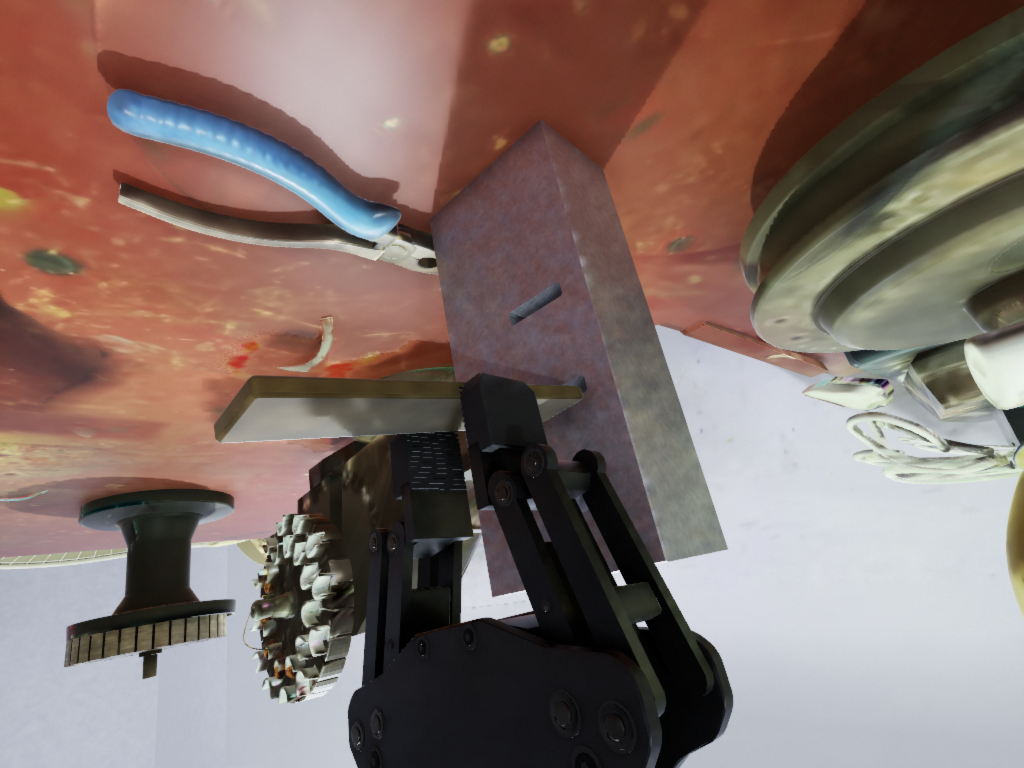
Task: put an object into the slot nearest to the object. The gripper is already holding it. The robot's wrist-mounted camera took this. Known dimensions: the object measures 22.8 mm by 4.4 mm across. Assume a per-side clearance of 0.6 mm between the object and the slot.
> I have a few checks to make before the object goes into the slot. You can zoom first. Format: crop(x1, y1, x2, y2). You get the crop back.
crop(240, 210, 610, 580)
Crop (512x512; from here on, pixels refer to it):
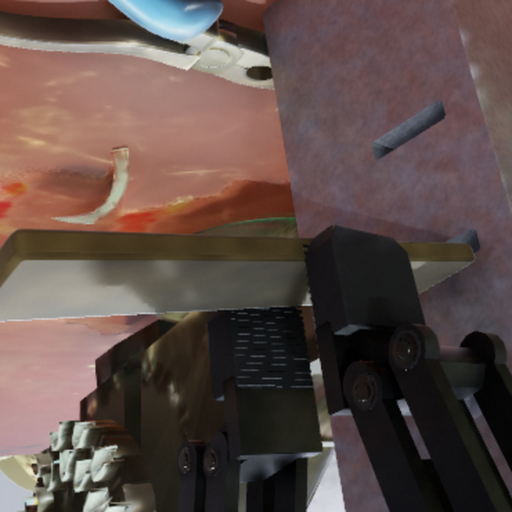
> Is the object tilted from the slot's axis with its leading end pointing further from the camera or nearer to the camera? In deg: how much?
nearer, 1°
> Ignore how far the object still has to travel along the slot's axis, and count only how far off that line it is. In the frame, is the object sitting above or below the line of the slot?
Below
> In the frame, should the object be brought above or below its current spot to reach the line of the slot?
Above
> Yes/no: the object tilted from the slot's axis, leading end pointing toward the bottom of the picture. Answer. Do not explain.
no
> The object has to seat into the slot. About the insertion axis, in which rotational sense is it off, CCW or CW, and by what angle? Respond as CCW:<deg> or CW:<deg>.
CCW:4
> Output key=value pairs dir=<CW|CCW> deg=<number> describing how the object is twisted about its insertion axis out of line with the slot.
dir=CCW deg=4
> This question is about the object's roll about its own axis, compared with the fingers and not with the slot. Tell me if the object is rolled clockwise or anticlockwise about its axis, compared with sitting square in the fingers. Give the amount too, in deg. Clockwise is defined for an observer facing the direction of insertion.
anticlockwise, 1°
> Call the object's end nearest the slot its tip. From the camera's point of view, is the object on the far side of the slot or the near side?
The near side
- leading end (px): (439, 272)
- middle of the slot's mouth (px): (437, 258)
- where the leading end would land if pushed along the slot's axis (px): (447, 274)
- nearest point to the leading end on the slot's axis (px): (429, 256)
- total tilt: 7°
